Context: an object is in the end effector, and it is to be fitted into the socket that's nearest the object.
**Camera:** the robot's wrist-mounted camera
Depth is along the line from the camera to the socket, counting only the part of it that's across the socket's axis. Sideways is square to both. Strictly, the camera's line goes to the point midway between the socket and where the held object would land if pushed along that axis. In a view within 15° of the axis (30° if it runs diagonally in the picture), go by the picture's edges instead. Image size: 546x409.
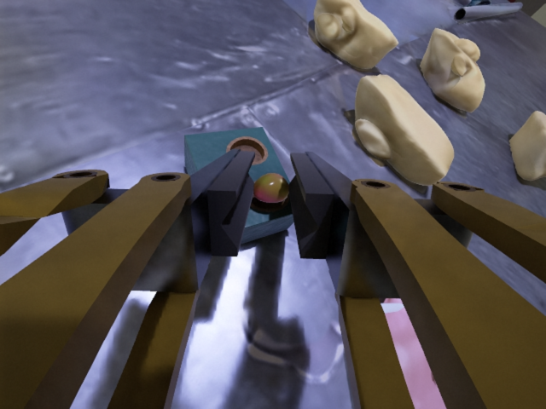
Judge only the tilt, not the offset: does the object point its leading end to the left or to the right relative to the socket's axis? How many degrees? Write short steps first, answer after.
Leading end at (269, 191)
10 mm back along its center line: (275, 181)
If it were straight, that would be at (275, 181)
The difference has a component of 0.2 px to the left
At about 1.97 px/mm, that's 0.2 / 1.97 = 0.1 mm
Its upper end leans asin(0.1 / 10) = 1° that way, so its leading end points to the right
Final answer: right, 1°
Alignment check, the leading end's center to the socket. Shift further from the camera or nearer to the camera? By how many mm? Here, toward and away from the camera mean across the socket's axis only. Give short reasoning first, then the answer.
Leading end at (269, 191), socket at (267, 195)
Gap along the axis ≈ 9.1 mm
Pushed straight in, it lands at (265, 199)
Its miss has a component of 4.1 px nearer to the camera
Scale that way ≈ 1.45 px/mm
Offset = 4.1 / 1.45 = 2.8 mm
Final answer: further, 2.8 mm
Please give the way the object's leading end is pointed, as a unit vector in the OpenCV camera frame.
[-0.28, 0.46, 0.84]
